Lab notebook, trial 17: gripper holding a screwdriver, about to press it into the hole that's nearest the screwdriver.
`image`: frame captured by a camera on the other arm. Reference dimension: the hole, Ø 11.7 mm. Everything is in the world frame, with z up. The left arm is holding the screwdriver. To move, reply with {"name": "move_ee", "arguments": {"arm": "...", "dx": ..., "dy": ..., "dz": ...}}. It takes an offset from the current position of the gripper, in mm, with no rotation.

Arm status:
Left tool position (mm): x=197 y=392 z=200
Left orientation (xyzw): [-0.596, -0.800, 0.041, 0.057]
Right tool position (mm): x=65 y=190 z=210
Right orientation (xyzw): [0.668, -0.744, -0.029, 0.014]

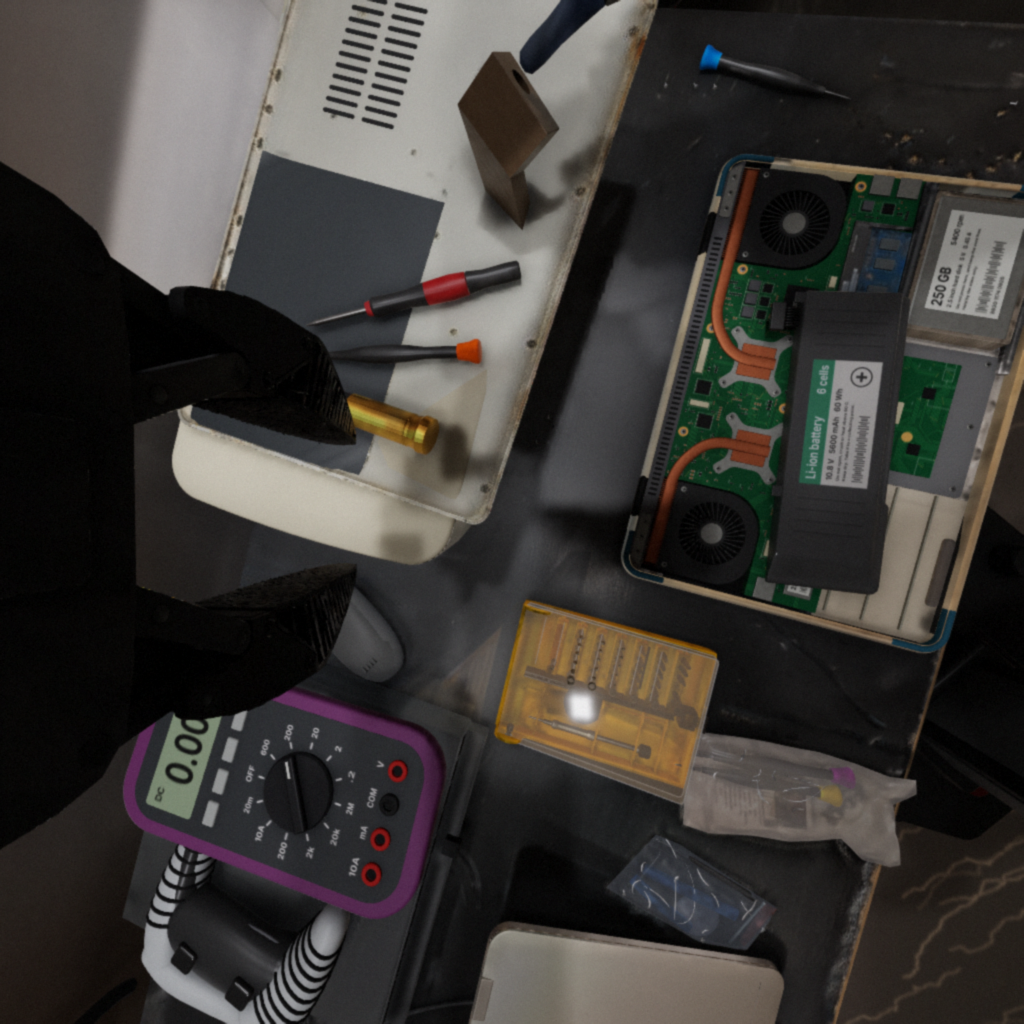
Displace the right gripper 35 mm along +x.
{"name": "move_ee", "arguments": {"arm": "right", "dx": 35, "dy": 0, "dz": 0}}
